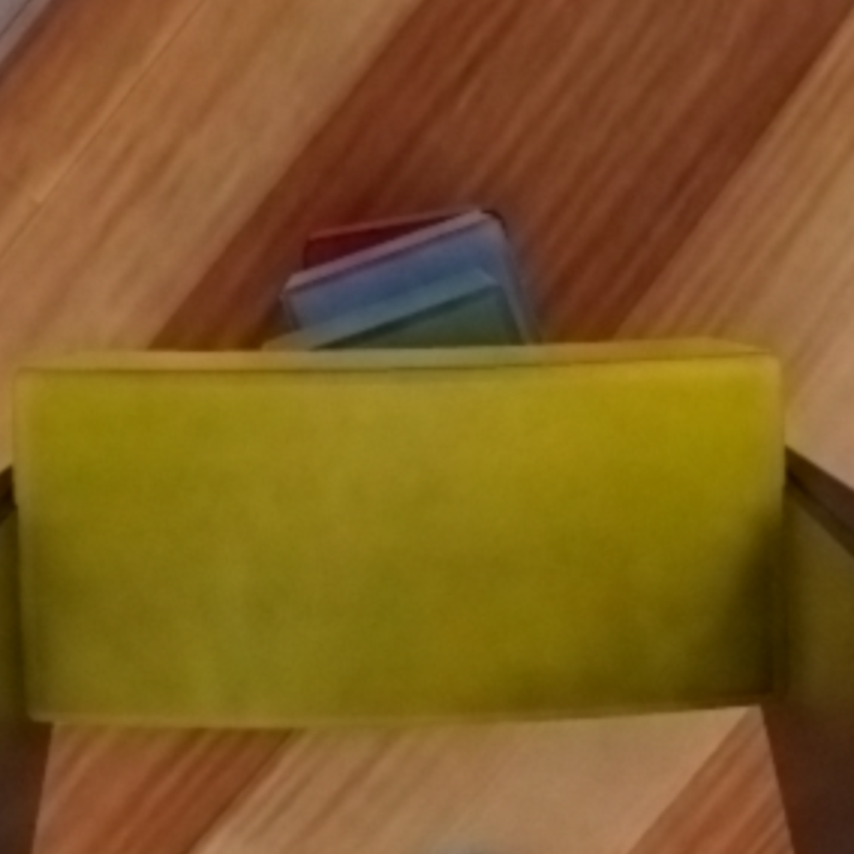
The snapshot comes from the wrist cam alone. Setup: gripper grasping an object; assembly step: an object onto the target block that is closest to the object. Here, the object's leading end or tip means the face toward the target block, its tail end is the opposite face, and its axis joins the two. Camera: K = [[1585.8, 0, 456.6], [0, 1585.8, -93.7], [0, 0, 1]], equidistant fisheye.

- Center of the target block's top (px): (420, 453)
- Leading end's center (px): (400, 499)
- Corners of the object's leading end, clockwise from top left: (78, 349), (714, 335), (722, 628), (88, 644)
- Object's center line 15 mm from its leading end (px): (401, 525)
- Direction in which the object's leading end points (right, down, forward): [-0.04, 0.22, 0.97]
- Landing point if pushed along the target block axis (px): (395, 457)
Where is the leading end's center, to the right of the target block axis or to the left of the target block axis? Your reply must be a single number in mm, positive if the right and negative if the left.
-3
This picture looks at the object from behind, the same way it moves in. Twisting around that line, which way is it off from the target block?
Clockwise.
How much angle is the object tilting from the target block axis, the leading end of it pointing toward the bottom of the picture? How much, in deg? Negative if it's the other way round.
4
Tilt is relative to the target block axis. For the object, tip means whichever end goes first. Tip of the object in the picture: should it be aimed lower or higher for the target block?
higher
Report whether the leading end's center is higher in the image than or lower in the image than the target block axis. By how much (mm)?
0 mm
